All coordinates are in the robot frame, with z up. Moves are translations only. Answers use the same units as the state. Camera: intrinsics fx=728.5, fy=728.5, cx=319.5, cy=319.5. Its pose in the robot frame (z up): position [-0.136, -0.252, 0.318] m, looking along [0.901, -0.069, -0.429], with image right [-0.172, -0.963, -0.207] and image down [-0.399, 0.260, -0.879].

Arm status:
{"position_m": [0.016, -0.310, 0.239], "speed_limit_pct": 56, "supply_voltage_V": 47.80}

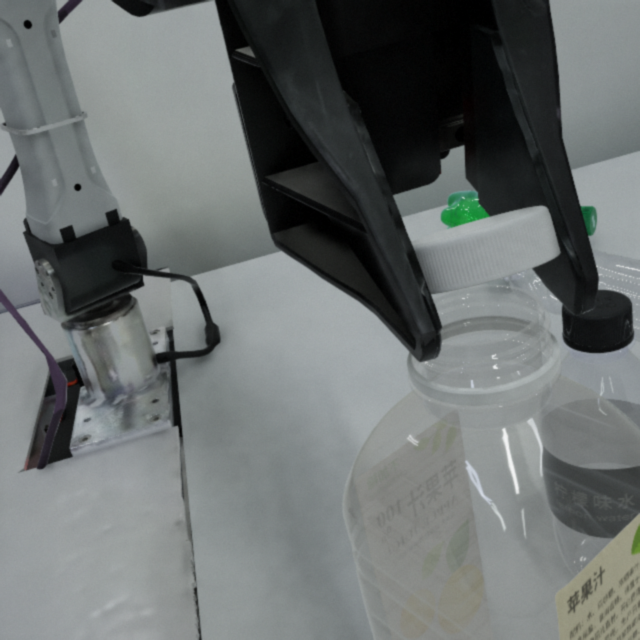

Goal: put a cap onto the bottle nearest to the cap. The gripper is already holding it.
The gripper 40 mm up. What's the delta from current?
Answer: [0.000, 0.000, 0.040]
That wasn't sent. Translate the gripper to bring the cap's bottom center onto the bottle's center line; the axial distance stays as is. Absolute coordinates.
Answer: [0.016, -0.306, 0.239]
